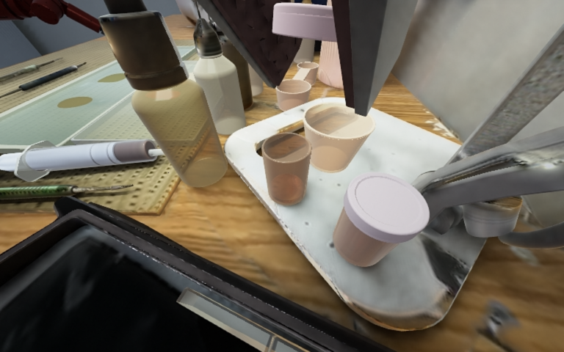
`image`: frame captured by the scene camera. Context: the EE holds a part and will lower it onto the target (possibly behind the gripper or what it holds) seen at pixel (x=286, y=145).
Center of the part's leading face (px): x=316, y=37
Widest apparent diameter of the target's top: 50 px
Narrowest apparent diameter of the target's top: 31 px
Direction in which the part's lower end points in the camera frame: [-0.08, 0.76, 0.64]
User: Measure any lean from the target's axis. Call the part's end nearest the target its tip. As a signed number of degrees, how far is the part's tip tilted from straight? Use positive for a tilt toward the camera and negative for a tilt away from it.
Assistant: +8°
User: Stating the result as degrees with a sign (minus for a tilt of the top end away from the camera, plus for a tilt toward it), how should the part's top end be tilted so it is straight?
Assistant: +8°
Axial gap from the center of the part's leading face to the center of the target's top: 37.5 mm
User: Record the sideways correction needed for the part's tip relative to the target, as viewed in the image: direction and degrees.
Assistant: Right, 5°
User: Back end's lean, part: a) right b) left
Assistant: a
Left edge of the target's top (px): x=261, y=144
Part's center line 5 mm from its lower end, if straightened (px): x=318, y=12
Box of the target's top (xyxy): [261, 131, 311, 163]
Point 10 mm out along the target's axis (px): x=286, y=125
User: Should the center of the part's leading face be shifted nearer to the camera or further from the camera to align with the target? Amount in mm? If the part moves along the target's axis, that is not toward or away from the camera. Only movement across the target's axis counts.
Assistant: 0.9 mm further
